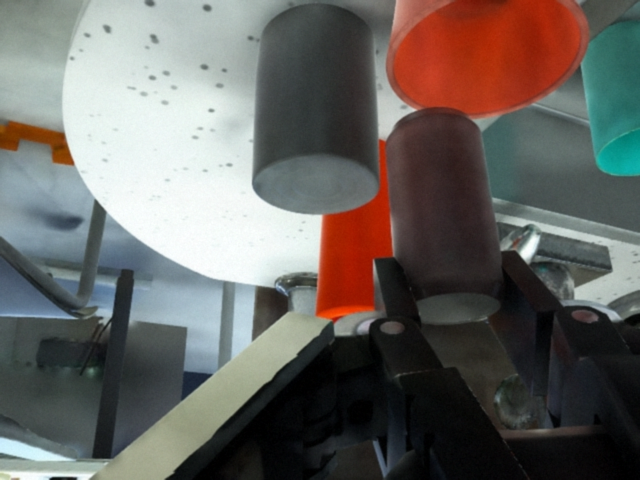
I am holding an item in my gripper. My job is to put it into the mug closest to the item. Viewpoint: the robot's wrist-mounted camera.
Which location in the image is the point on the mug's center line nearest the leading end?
x=493, y=123
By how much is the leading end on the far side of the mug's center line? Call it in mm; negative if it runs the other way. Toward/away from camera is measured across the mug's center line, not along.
0
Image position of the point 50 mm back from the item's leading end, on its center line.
x=450, y=294
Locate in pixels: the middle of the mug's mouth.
x=484, y=62
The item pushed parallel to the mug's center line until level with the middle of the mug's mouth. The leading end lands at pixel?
x=426, y=72
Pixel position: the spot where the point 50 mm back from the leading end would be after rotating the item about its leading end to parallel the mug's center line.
x=446, y=296
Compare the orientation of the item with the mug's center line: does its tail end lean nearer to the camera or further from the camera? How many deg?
nearer, 1°
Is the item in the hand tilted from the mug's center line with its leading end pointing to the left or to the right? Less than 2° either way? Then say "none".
none
